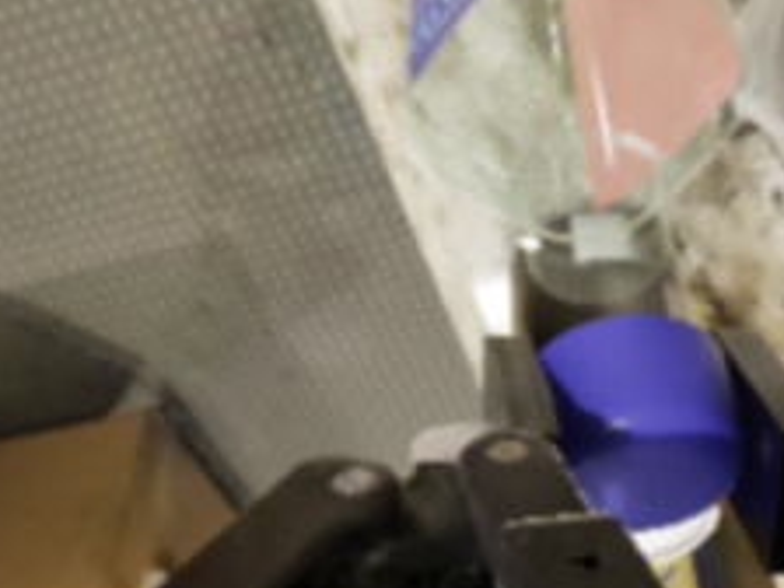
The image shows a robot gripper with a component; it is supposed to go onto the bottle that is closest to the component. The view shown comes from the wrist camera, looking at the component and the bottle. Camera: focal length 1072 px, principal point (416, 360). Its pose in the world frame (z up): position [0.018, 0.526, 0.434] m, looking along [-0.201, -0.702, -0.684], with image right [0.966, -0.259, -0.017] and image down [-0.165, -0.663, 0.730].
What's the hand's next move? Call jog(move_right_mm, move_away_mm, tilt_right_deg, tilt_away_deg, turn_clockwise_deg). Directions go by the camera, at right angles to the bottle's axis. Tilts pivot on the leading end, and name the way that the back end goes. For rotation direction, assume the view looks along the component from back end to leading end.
jog(-0.6, 2.1, -1, -3, 0)
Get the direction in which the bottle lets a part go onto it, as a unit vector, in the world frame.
[0.00, 0.00, -1.00]
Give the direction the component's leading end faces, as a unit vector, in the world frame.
[-0.02, 0.06, -1.00]
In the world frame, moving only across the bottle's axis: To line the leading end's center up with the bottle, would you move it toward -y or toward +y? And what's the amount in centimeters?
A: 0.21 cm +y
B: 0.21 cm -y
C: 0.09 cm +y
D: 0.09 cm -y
B
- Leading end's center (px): (622, 380)
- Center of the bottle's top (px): (599, 253)
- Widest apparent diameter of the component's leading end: 205 px
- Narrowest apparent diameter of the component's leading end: 124 px
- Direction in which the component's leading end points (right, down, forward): [-0.02, -0.76, 0.64]
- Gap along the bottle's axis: 3.23 cm
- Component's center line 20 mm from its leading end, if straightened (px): (638, 484)
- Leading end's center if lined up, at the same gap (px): (619, 389)
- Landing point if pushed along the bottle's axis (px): (601, 244)
